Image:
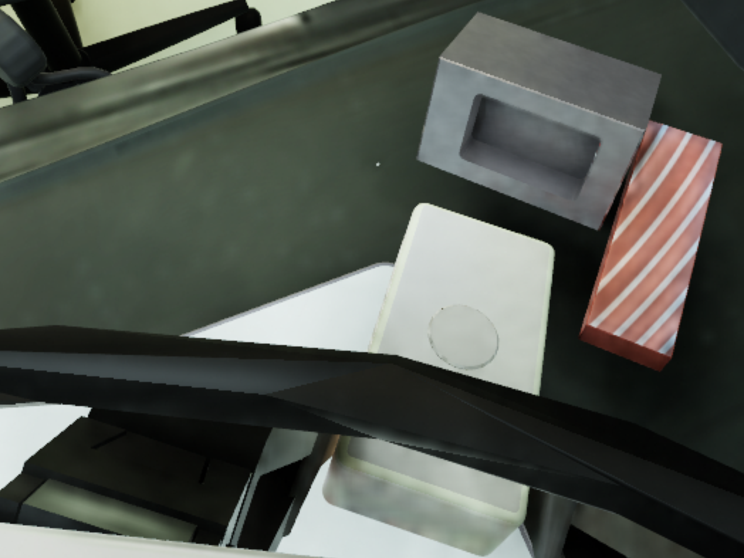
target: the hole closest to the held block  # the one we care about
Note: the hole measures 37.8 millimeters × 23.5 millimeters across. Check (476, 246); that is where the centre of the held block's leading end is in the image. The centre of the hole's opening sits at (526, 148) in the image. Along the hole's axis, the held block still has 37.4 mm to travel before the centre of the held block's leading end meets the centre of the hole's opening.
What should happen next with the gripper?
Tilt the held block's back end 10° left and 6° closer to the camera, pivoting on its leading end. Twist it 5° counterclockwise, as seen from its back end. Shift the held block 9.7 mm closer to the camera. Then slide it straight in.

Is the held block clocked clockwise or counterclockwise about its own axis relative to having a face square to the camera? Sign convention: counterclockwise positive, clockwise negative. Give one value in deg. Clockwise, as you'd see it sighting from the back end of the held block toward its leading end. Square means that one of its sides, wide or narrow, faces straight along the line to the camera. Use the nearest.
-8

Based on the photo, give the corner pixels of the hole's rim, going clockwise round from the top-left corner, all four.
(475, 91), (603, 138), (575, 202), (457, 157)

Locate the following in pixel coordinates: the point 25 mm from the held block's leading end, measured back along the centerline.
(457, 323)

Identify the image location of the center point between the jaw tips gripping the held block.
(431, 437)

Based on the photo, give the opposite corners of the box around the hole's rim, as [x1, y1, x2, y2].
[457, 91, 603, 202]

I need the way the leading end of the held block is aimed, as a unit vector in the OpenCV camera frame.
[0.24, -0.69, 0.68]

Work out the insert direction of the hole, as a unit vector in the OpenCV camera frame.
[0.38, -0.55, 0.75]

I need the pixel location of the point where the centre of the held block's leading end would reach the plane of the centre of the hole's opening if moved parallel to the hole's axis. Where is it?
(514, 172)
